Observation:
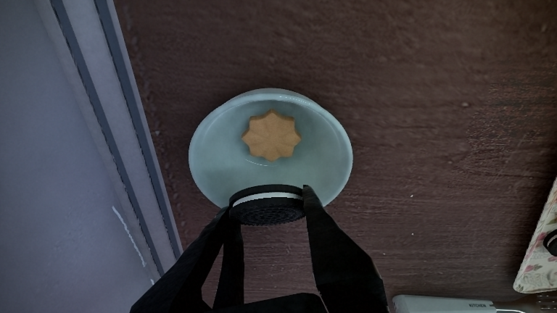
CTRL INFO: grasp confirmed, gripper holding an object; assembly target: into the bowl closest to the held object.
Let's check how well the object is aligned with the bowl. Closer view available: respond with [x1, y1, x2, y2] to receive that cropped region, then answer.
[130, 10, 410, 290]
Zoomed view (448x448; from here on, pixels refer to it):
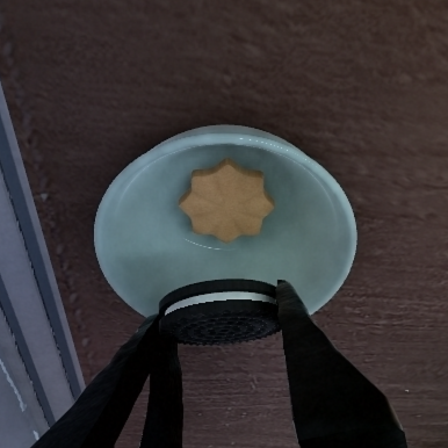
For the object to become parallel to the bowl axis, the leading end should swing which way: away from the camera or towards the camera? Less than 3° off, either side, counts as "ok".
away
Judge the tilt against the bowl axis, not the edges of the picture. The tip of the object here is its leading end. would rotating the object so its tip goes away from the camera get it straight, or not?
yes
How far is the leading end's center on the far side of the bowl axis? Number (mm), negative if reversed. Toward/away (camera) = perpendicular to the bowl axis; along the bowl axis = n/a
0
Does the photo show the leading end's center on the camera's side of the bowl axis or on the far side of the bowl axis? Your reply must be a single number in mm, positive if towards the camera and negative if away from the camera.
0
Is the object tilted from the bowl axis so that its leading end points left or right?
left
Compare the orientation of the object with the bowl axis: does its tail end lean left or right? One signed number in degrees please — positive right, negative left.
+6
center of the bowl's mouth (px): (225, 255)
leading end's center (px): (221, 300)
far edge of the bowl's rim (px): (223, 336)
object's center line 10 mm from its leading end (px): (223, 327)
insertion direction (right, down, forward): [-0.01, -0.61, 0.79]
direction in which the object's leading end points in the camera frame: [-0.09, -0.89, 0.44]
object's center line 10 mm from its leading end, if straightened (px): (221, 321)
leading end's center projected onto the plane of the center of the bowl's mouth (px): (223, 256)
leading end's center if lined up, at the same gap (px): (224, 300)
